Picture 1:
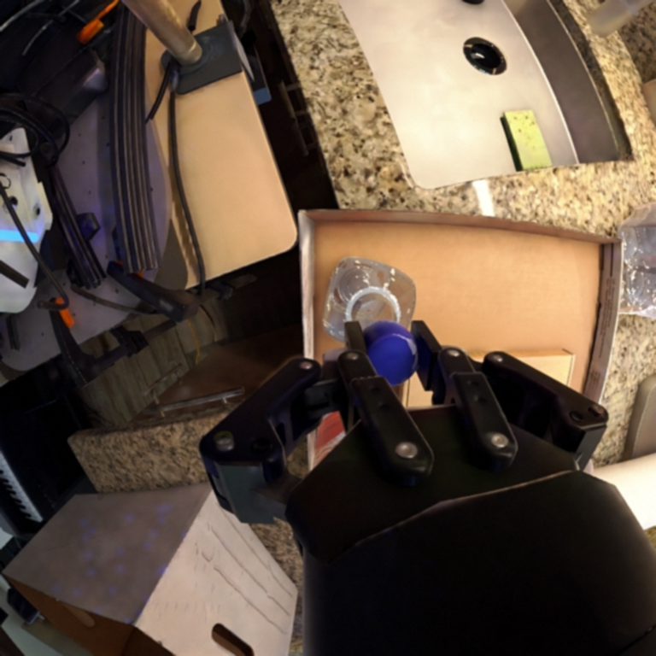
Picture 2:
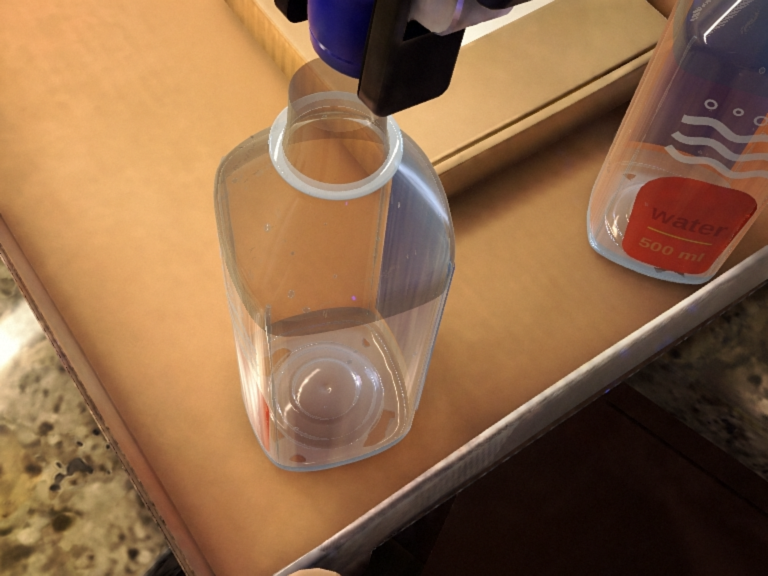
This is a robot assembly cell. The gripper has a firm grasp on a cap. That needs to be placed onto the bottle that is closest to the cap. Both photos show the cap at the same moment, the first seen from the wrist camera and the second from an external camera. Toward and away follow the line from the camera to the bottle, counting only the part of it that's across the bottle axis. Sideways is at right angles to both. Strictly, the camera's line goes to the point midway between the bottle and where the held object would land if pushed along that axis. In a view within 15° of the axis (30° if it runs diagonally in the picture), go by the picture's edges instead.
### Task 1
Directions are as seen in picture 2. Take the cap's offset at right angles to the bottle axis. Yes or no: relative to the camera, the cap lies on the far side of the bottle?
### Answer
Yes
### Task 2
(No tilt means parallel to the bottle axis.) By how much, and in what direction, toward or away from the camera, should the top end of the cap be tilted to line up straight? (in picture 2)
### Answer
6° toward the camera
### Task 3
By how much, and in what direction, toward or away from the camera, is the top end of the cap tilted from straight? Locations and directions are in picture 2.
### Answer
6° away from the camera
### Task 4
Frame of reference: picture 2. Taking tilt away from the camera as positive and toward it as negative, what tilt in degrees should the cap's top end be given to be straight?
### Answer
-6°
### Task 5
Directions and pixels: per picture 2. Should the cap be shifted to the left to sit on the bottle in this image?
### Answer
Yes
